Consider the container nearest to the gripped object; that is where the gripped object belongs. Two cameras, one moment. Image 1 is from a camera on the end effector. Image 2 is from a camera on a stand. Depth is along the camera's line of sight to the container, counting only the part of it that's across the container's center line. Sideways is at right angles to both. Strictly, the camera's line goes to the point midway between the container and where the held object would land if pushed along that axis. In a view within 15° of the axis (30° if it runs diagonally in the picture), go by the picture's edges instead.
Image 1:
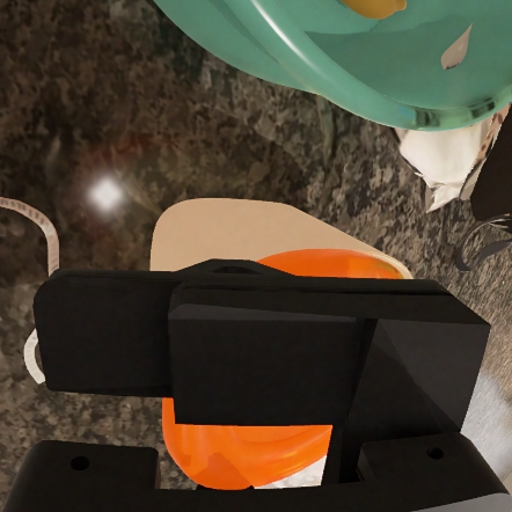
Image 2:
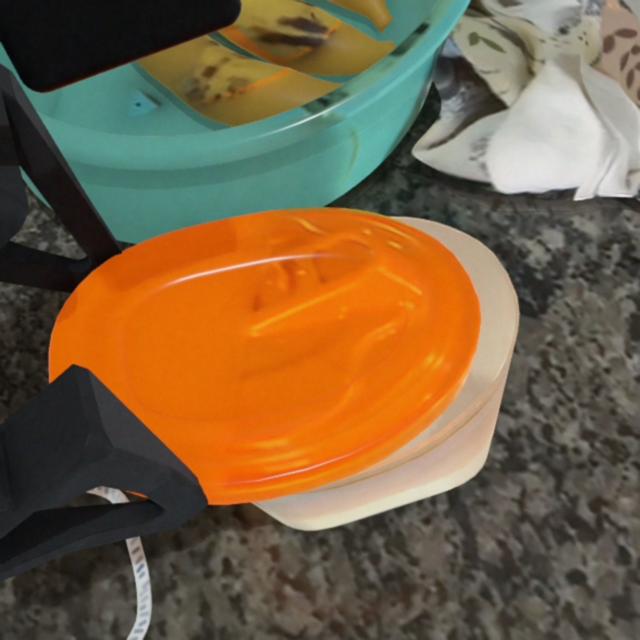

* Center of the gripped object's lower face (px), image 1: [306, 368]
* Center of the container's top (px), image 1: [325, 340]
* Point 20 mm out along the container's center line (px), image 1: [352, 365]
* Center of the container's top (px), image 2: [334, 340]
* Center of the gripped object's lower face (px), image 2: [270, 346]
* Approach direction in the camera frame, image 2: [0.16, 0.46, 0.87]
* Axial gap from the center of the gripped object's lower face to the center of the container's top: 13.9 mm
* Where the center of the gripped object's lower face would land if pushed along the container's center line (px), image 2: [279, 365]
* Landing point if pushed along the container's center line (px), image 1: [288, 349]
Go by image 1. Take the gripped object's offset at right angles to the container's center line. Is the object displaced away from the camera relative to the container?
No
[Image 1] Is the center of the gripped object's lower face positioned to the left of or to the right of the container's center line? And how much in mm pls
Left, 14.0 mm
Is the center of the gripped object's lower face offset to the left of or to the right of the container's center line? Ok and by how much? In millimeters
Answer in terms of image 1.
Left, 14.0 mm
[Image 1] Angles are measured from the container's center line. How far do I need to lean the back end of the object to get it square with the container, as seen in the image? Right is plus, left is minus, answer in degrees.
-12°
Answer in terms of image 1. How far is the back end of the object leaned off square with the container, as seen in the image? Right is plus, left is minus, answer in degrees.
12°
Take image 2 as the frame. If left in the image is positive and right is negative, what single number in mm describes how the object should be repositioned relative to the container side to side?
-19.7 mm
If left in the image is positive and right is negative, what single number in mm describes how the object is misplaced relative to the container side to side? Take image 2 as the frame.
+19.7 mm
